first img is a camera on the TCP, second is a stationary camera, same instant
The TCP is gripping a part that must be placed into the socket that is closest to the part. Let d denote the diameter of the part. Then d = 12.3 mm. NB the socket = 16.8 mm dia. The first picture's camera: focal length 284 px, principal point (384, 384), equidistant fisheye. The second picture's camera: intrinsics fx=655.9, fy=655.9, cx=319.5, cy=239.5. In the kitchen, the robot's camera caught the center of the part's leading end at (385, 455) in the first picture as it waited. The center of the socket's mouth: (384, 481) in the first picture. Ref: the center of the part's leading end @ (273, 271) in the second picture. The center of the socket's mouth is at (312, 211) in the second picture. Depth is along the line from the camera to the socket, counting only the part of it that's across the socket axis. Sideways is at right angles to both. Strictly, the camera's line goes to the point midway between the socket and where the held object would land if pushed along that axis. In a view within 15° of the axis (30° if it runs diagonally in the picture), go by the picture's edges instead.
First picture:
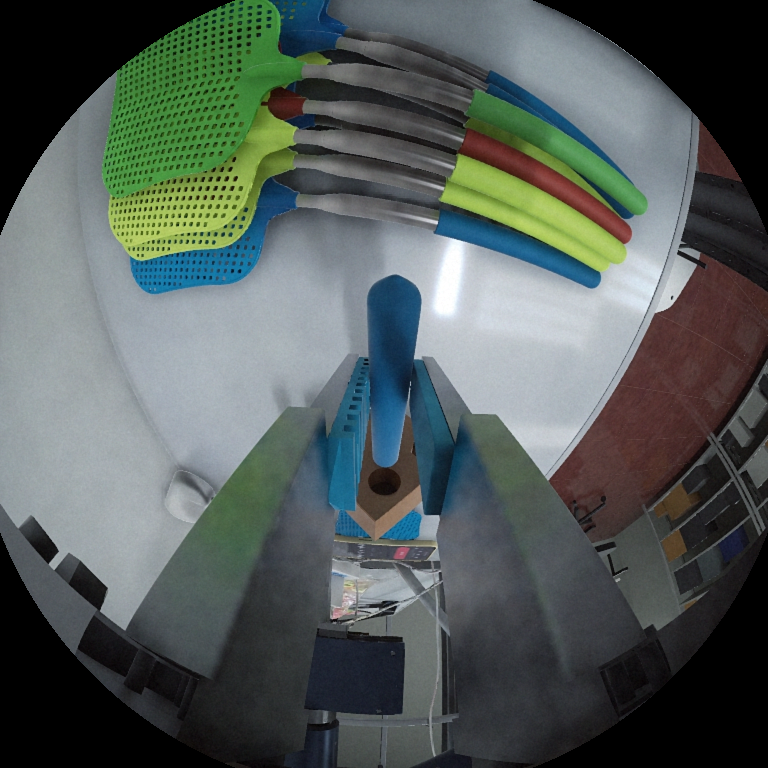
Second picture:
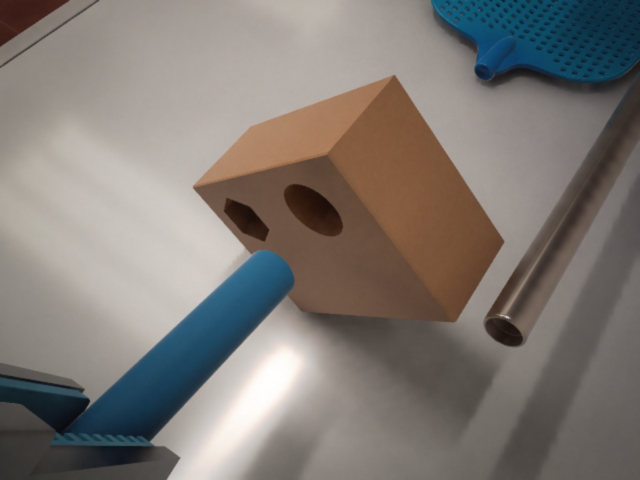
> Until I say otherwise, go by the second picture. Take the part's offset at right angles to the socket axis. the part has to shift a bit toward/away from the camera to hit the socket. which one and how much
toward, 3.7 mm

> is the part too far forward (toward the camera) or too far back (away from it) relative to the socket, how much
too far back, 3.7 mm

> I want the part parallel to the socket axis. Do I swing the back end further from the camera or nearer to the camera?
further

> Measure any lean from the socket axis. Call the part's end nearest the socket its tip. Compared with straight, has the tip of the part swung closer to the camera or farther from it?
farther

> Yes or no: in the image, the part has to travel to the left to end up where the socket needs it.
Yes
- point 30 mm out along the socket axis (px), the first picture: (387, 444)
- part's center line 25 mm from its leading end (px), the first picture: (386, 432)
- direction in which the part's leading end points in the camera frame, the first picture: [-0.02, 0.59, 0.81]
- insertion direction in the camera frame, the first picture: [-0.04, 0.78, 0.62]
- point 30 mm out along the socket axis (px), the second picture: (235, 304)
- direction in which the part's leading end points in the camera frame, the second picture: [0.52, -0.54, 0.66]
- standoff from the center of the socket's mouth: 16.8 mm
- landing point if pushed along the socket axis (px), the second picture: (313, 221)
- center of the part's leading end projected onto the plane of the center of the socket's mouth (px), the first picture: (384, 474)
